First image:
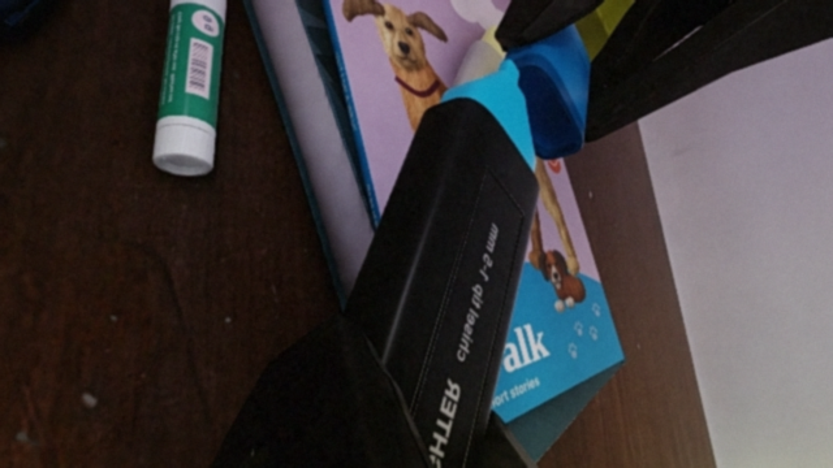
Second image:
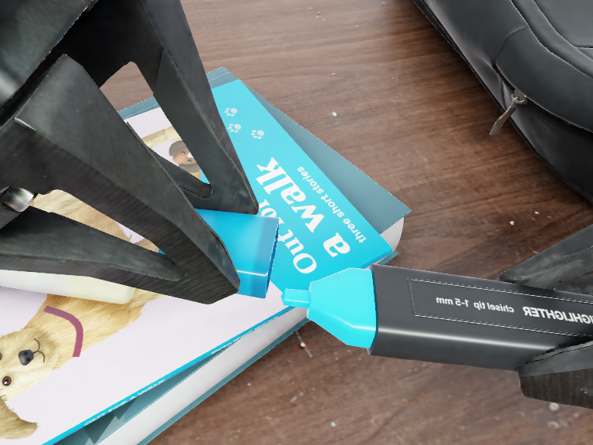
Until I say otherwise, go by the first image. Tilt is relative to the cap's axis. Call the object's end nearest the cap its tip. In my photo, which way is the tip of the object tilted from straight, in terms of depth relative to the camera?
Toward the camera
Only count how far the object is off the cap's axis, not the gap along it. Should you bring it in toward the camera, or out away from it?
Out away from it
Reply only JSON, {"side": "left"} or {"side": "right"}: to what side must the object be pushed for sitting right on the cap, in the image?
{"side": "right"}
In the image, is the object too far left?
Yes
